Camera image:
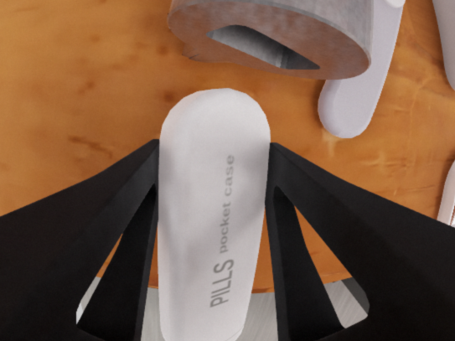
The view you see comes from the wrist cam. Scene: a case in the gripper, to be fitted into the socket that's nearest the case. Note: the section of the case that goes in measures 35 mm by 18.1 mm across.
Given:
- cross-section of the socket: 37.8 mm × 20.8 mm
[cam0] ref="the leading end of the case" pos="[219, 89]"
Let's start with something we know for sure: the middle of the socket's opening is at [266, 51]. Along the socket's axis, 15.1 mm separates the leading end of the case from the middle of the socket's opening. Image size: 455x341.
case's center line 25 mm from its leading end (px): [215, 166]
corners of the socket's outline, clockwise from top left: [200, 34], [239, 22], [325, 69], [282, 69]
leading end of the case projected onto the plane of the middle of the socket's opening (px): [230, 44]
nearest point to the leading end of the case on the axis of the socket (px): [256, 97]
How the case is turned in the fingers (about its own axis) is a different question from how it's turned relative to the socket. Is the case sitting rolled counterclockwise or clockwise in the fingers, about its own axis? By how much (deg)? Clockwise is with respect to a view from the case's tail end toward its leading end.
29 deg clockwise
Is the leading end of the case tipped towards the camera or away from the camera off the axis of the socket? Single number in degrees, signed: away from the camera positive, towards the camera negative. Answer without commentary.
1
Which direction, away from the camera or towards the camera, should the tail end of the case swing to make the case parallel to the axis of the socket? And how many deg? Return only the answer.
1 deg away
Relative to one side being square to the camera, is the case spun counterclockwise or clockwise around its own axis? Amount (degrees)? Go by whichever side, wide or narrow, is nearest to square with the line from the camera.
33 deg clockwise
